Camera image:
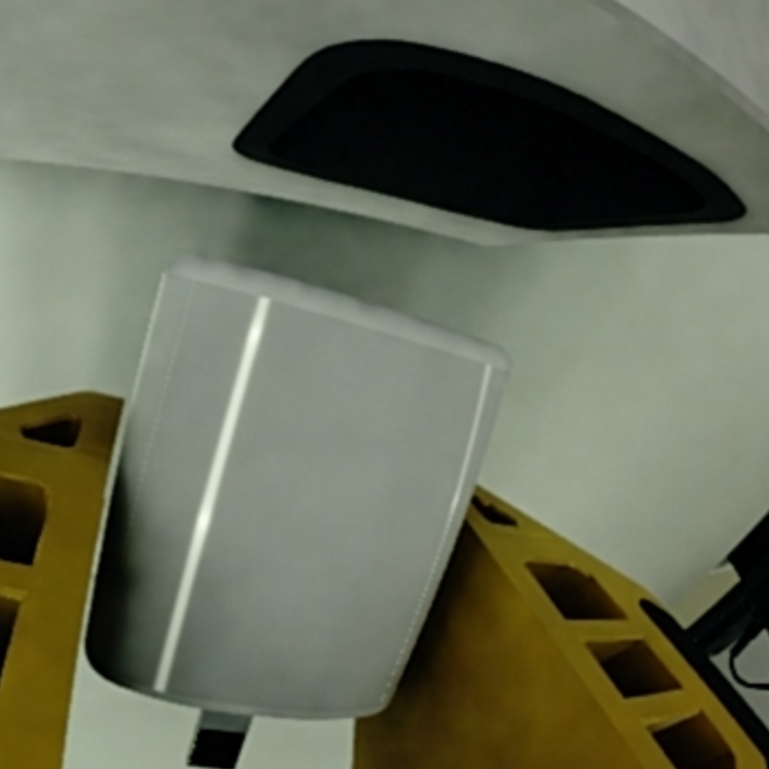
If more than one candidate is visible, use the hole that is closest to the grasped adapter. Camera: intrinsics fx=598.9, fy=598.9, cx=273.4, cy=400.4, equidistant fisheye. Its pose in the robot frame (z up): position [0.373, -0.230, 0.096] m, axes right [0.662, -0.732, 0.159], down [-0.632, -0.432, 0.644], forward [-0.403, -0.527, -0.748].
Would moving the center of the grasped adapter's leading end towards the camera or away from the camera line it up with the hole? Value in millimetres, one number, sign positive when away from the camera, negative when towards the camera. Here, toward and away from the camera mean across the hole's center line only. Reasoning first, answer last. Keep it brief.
Leading end at (329, 298), hole at (482, 169)
Gap along the axis ≈ 15.9 mm
Pushed straight in, it lands at (348, 160)
Its miss has a component of 10.4 px away from the camera
Scale that way ≈ 2.51 px/mm
Offset = 10.4 / 2.51 = 4.1 mm
So: -4.1

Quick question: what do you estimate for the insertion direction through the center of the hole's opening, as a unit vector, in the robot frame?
[0.77, 0.39, -0.50]

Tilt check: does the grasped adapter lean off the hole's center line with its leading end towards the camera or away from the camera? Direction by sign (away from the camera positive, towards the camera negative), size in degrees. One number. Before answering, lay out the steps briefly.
If it were straight, the grasped adapter would be seen about 88° from end-on
It's seen about 87° from end-on
Its tail end leans 88 - 87 = 1° towards the camera, so its leading end points away from the camera
So: 1

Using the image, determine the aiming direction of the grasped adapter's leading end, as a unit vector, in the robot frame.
[0.83, 0.29, -0.47]

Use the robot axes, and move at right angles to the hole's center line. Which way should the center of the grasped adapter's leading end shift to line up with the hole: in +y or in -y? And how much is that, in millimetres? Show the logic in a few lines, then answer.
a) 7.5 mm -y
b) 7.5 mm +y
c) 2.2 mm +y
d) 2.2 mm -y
Move right ≈ 14.5 mm, along [0.61, -0.69, 0.39]
Move away from the camera ≈ -4.1 mm, along [-0.19, -0.61, -0.77]
y: 14.5 × -0.69 + -4.1 × -0.61 = -7.5 mm
So: a

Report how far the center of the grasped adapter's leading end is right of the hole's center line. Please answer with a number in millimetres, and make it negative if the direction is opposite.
-14.5

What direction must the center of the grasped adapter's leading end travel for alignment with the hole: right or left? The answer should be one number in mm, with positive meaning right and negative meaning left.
14.5

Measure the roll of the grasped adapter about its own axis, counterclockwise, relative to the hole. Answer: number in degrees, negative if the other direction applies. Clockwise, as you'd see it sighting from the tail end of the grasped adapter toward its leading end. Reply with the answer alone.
6

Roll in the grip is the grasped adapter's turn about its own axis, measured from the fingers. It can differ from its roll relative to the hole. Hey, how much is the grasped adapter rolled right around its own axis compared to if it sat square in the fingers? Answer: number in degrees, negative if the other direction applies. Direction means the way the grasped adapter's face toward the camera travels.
-5

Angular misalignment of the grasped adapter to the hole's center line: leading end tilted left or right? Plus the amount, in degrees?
Right, 7°

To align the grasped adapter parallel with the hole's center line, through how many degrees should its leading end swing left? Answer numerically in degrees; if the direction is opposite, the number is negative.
7

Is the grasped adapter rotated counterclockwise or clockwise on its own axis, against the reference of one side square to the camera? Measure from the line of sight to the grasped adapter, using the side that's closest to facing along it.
Clockwise

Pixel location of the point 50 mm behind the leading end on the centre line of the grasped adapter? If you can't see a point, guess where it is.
(219, 680)

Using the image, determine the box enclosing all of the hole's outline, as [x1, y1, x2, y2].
[272, 71, 701, 223]

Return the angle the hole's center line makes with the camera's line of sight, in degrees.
73°

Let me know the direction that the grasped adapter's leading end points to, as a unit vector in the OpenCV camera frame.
[0.26, -0.95, -0.14]

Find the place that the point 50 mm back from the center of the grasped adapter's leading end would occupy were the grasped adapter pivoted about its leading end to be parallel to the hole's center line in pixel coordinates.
(266, 688)

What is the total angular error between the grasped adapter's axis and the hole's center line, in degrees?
7°
